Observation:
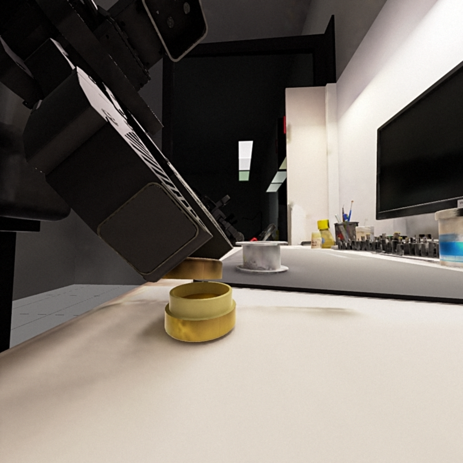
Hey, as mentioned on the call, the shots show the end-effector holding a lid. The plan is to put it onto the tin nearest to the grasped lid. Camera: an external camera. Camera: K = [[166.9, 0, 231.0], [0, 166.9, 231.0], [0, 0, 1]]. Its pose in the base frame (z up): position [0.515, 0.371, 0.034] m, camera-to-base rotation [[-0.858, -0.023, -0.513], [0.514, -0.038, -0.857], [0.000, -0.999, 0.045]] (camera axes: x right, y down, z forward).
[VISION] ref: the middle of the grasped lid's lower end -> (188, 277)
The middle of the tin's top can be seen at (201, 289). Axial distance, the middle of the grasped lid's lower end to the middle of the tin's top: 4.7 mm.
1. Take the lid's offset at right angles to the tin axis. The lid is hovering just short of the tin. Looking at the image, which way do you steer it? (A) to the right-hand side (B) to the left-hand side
A

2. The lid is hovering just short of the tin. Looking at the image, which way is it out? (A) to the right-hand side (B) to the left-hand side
B

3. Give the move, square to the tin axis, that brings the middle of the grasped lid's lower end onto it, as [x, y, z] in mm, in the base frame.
[-4.9, 3.8, 0.0]

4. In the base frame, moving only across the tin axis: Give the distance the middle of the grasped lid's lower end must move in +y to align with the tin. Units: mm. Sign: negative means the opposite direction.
3.8

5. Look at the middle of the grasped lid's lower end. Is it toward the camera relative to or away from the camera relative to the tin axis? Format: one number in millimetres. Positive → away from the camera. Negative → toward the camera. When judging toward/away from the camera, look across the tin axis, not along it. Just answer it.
2.0

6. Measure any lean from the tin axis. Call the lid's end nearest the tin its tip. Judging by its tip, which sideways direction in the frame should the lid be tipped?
Right

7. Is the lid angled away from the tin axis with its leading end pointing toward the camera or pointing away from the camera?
toward

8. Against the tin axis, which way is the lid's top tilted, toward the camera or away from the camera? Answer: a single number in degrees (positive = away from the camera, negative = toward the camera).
10.4

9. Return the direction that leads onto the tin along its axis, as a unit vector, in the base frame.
[0.00, 0.00, -1.00]

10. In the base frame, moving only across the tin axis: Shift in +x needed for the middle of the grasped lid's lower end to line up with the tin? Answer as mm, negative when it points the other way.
-4.9
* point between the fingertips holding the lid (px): (201, 261)
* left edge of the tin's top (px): (169, 291)
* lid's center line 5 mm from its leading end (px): (189, 266)
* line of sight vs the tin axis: 73.8 degrees
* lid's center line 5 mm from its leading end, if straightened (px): (188, 266)
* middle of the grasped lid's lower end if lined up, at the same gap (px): (201, 278)
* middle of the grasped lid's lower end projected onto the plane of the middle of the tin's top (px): (188, 288)
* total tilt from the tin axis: 11.0 degrees
